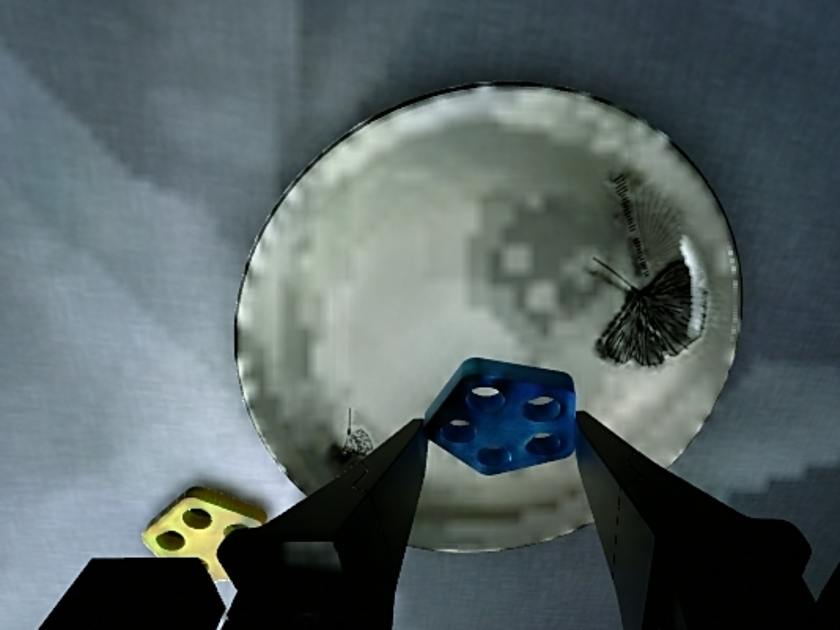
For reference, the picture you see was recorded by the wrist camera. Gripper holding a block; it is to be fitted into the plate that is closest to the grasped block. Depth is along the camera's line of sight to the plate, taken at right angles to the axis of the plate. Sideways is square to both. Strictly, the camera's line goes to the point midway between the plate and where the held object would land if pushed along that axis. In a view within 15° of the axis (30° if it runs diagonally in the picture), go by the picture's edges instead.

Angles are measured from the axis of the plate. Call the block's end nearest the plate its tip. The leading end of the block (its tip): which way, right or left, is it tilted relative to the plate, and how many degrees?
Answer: Right, 14°
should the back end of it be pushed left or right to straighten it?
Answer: right
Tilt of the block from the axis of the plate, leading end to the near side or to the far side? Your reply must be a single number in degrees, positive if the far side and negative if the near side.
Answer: -13
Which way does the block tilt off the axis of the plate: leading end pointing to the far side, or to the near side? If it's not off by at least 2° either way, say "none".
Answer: Near side
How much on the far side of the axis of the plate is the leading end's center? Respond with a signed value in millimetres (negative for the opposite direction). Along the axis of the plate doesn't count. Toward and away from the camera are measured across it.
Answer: 10.4
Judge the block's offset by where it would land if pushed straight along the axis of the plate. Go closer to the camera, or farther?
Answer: Closer.
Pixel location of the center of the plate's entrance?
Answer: [497, 370]
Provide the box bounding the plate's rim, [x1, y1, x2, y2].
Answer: [242, 94, 734, 549]
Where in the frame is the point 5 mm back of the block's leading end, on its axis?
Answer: [503, 422]
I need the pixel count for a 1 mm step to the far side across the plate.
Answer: 2.5
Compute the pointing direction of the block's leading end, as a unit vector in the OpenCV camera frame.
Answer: [0.06, -0.69, 0.72]
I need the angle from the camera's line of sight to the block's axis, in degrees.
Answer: 49°
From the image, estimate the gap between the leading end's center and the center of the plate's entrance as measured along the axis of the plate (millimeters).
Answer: 10.2 mm
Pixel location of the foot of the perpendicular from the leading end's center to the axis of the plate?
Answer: [502, 383]
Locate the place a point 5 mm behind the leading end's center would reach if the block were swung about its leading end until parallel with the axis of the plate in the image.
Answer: [505, 419]
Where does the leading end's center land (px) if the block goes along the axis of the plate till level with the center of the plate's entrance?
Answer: [497, 396]
